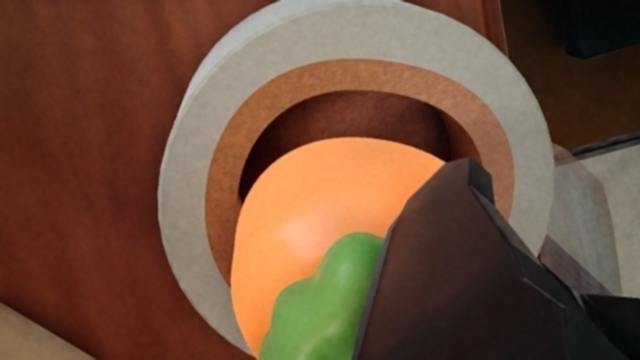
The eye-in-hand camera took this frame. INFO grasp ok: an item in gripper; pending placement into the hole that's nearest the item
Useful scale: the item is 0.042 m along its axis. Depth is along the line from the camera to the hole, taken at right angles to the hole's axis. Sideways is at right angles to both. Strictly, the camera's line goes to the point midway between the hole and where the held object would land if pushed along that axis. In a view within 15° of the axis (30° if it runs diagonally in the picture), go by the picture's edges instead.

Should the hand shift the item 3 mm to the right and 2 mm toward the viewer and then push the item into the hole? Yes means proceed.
No. Swing the item's back end 5 degrees to the right, pivoting on its leading end. Then make that move, and push it straight in.
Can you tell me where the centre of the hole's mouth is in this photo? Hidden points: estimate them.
(362, 207)
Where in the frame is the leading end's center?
(359, 248)
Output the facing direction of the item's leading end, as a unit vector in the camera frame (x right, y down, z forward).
[-0.02, -0.32, 0.95]
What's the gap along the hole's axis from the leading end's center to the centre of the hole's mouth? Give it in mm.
8 mm
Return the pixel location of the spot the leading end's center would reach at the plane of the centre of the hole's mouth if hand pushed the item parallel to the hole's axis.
(351, 227)
